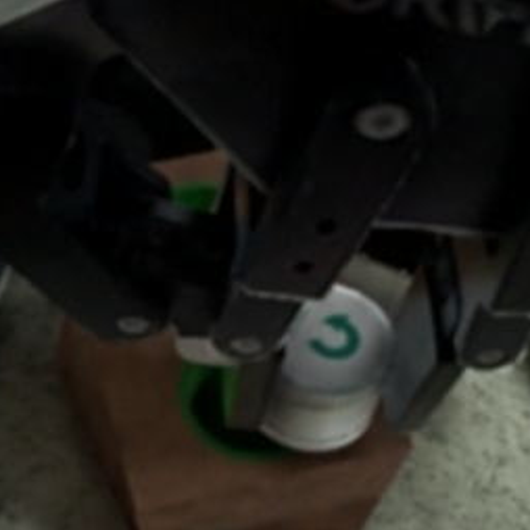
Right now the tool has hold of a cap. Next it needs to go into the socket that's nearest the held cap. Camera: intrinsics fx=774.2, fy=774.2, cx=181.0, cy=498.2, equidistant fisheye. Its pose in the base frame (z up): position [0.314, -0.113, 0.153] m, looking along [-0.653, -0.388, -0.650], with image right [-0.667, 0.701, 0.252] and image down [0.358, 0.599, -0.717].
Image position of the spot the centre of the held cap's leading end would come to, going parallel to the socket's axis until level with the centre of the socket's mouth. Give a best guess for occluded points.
[305, 406]
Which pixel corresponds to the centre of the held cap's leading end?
[308, 393]
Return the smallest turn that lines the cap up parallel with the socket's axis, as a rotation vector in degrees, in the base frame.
[-2, 6, 0]
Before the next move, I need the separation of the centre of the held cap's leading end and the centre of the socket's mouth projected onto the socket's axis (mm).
7.3
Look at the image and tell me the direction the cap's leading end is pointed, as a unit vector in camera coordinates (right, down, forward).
[-0.02, 0.41, 0.91]
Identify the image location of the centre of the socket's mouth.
[255, 391]
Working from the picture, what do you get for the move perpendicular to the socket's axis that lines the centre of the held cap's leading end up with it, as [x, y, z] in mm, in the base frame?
[5.3, -11.1, -1.3]
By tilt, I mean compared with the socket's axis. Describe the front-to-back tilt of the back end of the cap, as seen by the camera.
Leaning away from the camera
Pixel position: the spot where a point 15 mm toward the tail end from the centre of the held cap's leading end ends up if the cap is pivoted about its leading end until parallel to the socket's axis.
[316, 361]
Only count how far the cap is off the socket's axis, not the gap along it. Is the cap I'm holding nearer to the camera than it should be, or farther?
It's nearer than it should be.
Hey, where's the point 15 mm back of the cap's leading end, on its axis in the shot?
[319, 356]
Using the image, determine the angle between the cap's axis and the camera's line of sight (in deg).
34
